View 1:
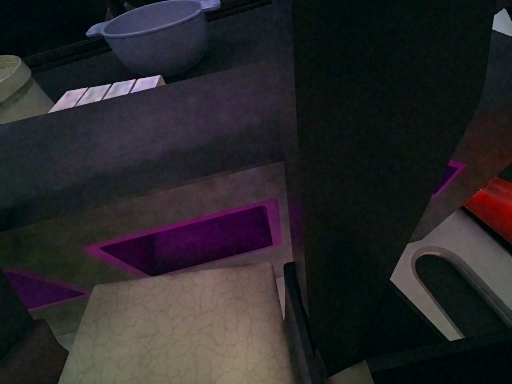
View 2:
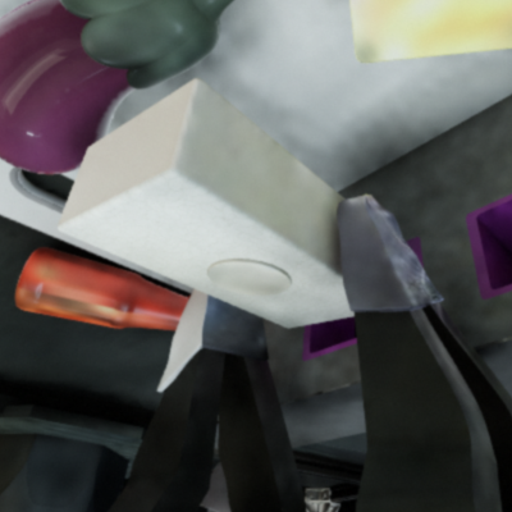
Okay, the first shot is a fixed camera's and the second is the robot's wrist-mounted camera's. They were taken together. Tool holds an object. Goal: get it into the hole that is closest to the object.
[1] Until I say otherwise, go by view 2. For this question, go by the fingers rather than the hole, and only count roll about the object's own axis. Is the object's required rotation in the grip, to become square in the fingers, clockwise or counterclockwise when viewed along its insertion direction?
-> Counterclockwise
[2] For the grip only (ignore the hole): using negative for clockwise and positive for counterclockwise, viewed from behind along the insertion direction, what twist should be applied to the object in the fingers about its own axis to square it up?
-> 7°
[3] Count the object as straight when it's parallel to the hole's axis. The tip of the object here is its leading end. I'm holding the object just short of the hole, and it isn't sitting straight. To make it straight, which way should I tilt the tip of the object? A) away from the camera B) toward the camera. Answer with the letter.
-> B
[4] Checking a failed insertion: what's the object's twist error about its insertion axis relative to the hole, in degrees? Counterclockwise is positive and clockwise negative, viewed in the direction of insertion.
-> -7°
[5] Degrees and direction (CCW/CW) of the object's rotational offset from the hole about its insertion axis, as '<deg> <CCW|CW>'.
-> 7 CW
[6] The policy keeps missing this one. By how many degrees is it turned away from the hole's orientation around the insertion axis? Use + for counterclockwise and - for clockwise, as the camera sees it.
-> -7°
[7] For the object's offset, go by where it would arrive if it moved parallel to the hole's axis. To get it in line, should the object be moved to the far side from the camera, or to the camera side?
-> To the far side from the camera, 1.5 mm.
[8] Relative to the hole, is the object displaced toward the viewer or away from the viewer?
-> Toward the viewer
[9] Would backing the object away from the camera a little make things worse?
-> No
